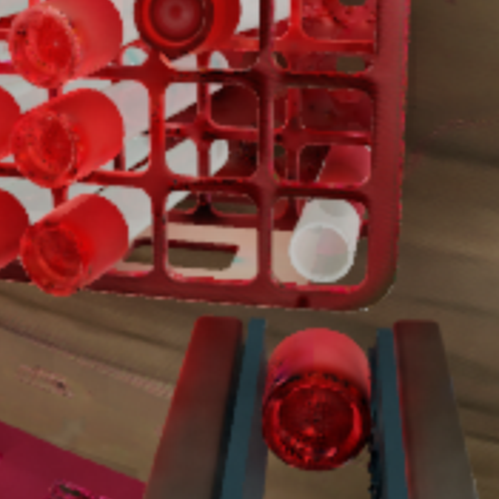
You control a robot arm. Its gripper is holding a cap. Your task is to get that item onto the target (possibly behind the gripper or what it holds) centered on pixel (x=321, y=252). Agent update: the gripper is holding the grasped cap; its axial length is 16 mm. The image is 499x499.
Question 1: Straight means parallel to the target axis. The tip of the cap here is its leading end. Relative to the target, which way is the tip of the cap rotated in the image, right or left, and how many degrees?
Left, 3 degrees
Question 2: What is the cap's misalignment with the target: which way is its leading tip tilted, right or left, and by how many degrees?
Left, 3 degrees
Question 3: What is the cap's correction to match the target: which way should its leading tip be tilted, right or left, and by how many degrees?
Right, 3 degrees
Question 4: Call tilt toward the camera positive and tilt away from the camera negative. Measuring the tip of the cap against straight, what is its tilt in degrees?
-7°
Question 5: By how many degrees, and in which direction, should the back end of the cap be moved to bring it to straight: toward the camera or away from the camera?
7°, away from the camera
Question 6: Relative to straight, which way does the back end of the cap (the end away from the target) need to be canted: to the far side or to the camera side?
Far side
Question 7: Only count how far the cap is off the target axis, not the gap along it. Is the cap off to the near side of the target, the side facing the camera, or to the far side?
far
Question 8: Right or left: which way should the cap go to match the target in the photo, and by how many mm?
Left, 4.3 mm
